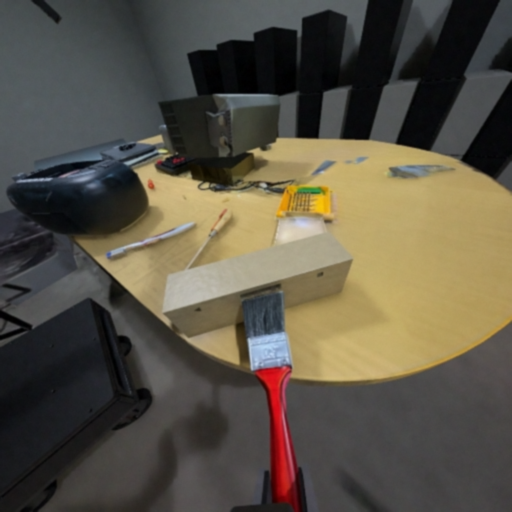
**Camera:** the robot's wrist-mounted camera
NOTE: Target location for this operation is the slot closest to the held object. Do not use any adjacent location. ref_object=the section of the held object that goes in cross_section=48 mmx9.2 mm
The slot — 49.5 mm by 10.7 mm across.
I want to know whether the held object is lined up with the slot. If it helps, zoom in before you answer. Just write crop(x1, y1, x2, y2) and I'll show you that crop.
crop(140, 202, 450, 512)
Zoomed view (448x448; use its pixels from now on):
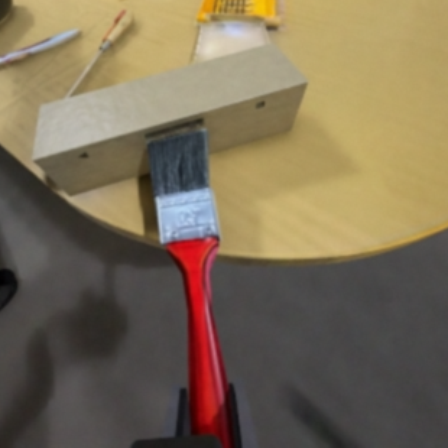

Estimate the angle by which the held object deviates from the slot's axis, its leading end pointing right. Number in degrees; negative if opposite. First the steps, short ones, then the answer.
Leading end at (177, 137)
50 mm back along its center line: (186, 207)
If it were straight, that would be at (198, 201)
The difference has a component of 12.7 px left
At about 1.53 px/mm, that's 12.7 / 1.53 = 8.3 mm
Its back end leans asin(8.3 / 50) = 10° that way, so its leading end points right
Final answer: 10

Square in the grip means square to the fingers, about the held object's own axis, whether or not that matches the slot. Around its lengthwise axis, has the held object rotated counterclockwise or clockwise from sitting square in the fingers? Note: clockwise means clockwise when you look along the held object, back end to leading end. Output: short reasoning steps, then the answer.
Across its leading end, its midline runs from (148, 144) to (207, 130)
Square in the fingers, that would run from (147, 142) to (207, 131)
So it's rolled about 7° counterclockwise
Final answer: counterclockwise

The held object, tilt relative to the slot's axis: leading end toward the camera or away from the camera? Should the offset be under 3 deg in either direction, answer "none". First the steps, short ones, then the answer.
If it were straight, the held object would be seen about 57° from end-on
It's seen about 66° from end-on
Its back end leans 66 - 57 = 9° away from the camera, so its leading end points toward the camera
Final answer: toward

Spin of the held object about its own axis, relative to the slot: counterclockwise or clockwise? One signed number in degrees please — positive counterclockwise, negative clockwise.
12

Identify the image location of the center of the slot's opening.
(174, 129)

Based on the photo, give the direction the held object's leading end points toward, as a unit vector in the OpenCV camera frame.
[-0.10, -0.79, 0.61]

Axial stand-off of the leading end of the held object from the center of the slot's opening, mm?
7.0 mm

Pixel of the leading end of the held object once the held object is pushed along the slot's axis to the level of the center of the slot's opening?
(175, 130)
